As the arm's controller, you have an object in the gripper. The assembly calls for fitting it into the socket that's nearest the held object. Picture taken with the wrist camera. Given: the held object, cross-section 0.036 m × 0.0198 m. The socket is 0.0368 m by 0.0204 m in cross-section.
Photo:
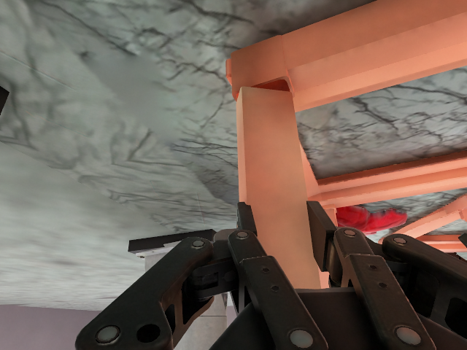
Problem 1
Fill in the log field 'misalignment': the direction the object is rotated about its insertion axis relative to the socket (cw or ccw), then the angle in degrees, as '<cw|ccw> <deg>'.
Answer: cw 33.5
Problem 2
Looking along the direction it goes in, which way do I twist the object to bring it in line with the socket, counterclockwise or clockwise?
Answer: Twist it 33.5° counterclockwise.
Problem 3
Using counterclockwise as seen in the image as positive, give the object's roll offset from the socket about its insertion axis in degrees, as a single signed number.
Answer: -33.5
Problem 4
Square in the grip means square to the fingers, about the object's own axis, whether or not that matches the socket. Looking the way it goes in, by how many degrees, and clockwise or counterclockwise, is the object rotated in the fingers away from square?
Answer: It's rotated 8.4° clockwise away from square.
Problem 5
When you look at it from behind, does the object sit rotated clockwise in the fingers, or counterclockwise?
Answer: clockwise
